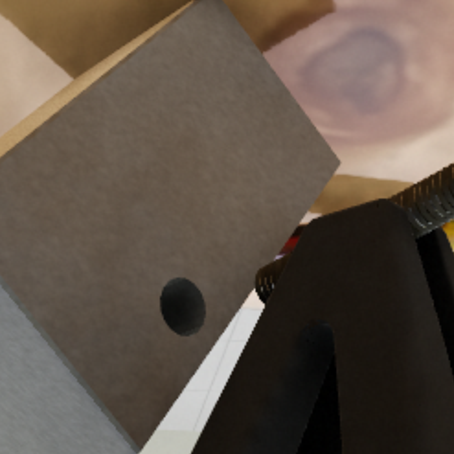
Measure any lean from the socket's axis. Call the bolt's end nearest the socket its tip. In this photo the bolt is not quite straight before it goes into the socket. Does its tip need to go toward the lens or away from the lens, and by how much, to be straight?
Away from the lens, 2°
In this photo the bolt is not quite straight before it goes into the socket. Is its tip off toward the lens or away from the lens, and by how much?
Toward the lens, 2°
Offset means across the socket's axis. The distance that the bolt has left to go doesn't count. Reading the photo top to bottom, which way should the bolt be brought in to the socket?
Toward the top
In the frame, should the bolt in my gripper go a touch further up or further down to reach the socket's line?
up
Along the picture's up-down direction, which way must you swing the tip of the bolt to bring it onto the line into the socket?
Upward
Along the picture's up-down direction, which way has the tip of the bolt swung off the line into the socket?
Downward
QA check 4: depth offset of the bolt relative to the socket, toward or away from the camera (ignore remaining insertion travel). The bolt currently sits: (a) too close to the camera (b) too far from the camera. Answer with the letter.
b
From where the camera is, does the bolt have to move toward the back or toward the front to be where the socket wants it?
front
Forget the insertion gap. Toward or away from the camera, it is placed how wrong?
Too far away from the camera
